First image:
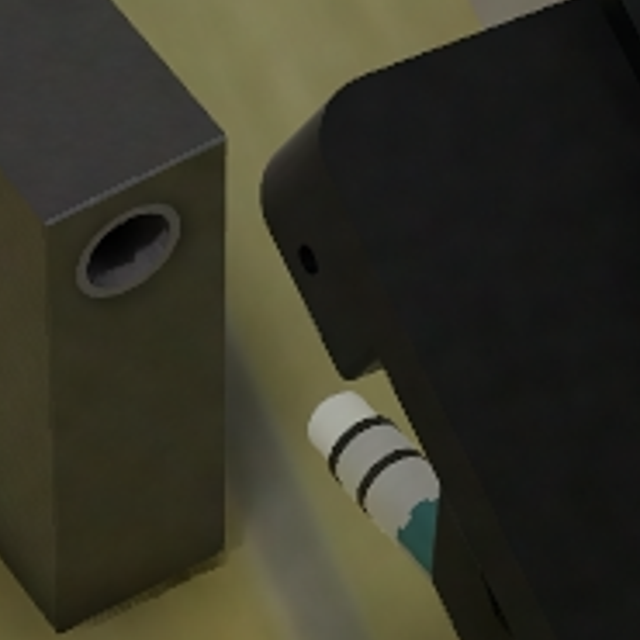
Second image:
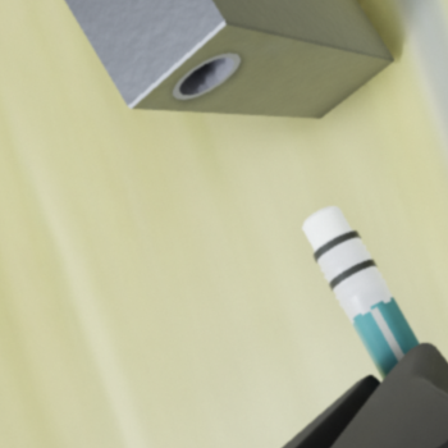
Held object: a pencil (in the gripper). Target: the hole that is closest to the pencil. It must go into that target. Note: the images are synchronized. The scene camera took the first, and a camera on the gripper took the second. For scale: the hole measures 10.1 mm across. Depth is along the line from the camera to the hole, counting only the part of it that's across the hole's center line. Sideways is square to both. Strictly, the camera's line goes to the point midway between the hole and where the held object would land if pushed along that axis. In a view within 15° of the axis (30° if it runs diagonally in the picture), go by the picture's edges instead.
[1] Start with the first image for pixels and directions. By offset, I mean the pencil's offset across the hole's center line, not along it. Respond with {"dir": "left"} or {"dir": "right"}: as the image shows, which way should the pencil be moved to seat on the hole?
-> {"dir": "left"}
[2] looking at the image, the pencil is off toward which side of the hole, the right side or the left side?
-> the right side
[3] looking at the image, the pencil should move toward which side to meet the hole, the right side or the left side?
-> the left side
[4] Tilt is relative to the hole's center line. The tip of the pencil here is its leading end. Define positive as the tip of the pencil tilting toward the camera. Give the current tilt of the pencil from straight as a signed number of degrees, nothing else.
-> -5
